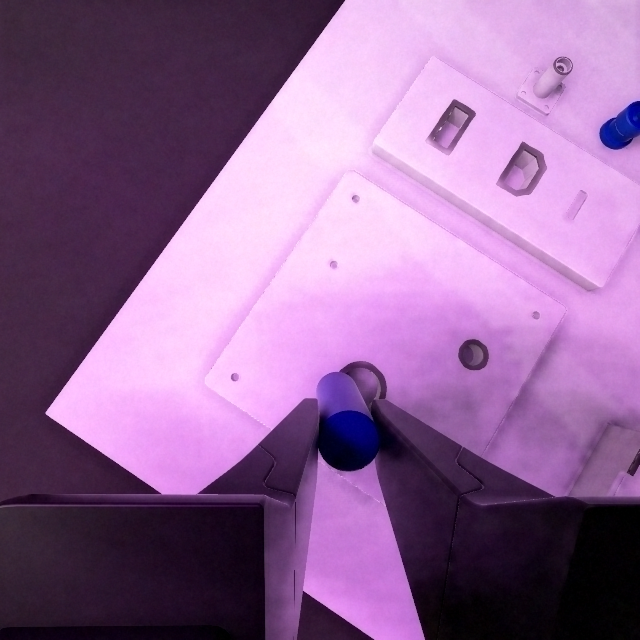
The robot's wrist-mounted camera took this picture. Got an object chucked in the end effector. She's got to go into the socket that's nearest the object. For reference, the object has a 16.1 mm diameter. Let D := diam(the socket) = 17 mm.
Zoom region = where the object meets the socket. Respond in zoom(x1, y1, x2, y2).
zoom(270, 320, 410, 460)
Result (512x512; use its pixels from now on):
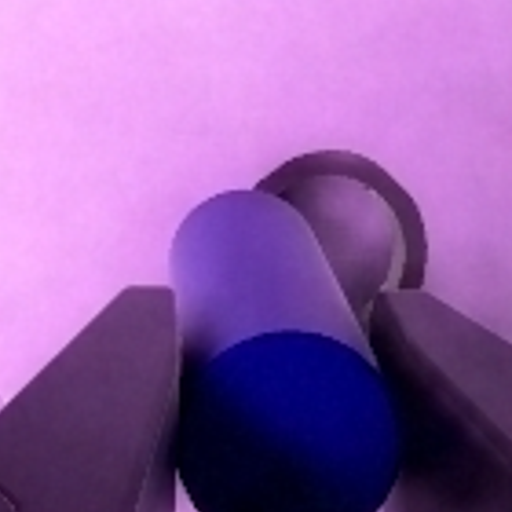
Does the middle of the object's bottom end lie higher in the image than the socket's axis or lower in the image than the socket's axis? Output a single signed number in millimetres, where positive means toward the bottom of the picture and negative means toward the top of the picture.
0.5
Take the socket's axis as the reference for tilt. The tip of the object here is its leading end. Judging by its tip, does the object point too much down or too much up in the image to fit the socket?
up
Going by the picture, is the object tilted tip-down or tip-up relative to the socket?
tip-up
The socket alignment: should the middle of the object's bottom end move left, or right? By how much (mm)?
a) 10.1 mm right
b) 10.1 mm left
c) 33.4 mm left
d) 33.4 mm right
a
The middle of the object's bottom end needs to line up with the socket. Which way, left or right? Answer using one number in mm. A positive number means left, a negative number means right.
-10.1
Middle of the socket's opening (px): [329, 252]
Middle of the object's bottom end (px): [243, 263]
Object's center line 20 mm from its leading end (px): [258, 319]
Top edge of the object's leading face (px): [244, 188]
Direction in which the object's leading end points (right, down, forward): [-0.02, -0.06, 1.00]
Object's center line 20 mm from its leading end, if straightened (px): [259, 285]
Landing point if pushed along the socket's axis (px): [239, 257]
